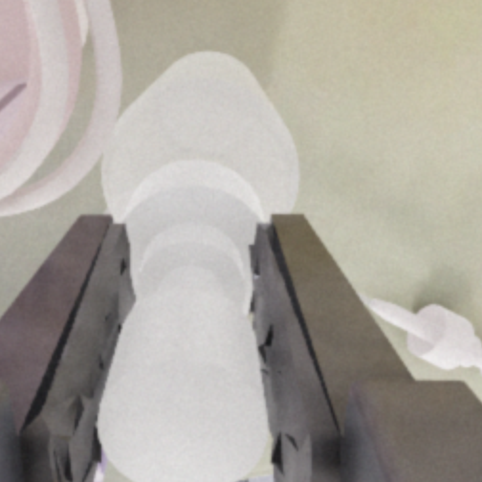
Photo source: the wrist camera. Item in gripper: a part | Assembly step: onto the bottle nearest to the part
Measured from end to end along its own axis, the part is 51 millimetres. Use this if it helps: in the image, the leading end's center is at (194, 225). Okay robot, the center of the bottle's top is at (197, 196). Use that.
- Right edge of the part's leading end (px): (263, 233)
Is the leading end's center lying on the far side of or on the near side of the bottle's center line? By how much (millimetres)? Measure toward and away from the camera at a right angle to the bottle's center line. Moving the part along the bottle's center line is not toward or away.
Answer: 0 mm
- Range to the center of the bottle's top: 10.9 cm
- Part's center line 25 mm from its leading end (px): (188, 299)
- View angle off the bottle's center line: 18°
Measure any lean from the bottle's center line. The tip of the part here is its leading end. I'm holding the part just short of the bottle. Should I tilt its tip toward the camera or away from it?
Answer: Away from the camera.
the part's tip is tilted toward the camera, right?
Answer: yes
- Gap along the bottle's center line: 15 mm
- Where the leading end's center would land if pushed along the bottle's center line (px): (197, 198)
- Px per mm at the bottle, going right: 4.8
